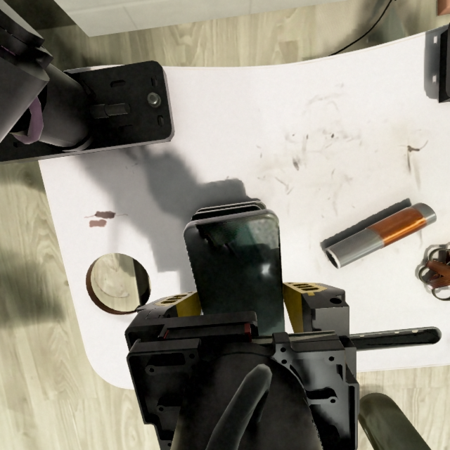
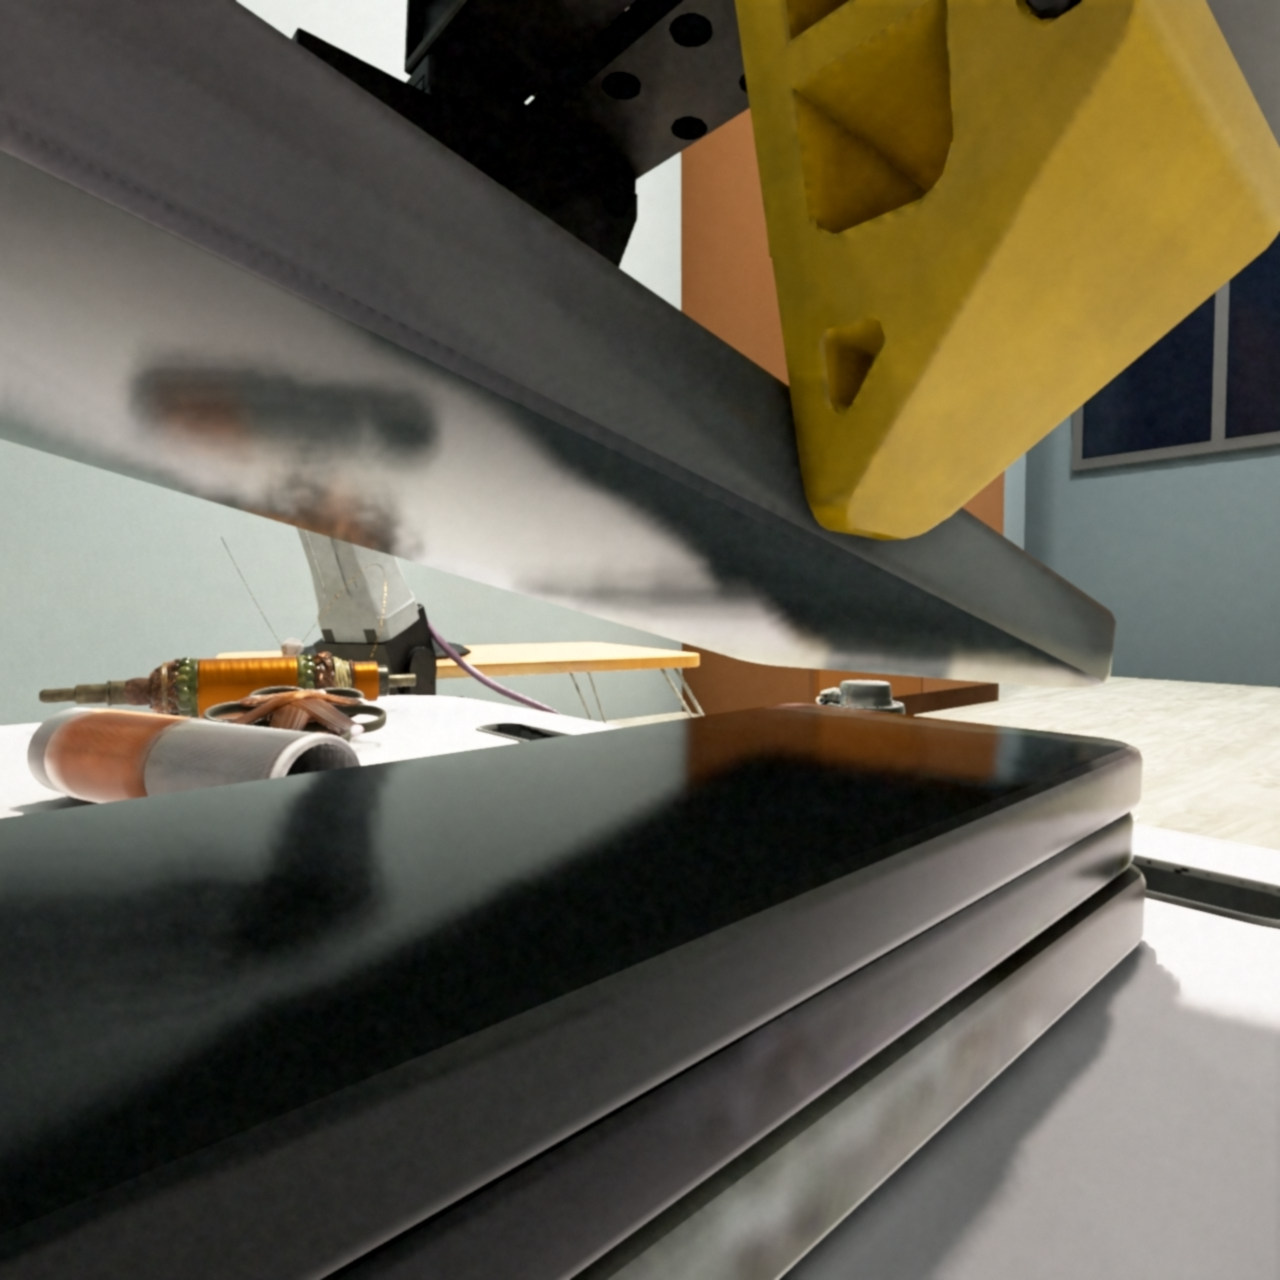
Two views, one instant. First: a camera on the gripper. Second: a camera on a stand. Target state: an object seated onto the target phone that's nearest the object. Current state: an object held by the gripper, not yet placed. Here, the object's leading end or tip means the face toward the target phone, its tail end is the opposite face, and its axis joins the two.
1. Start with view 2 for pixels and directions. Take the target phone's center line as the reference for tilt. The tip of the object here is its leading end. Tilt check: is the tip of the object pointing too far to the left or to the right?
left
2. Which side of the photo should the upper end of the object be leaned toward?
The left.
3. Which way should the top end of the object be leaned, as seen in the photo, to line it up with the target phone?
Left
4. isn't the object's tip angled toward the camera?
yes
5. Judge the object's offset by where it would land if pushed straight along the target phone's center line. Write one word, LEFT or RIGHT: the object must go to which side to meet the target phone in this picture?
RIGHT
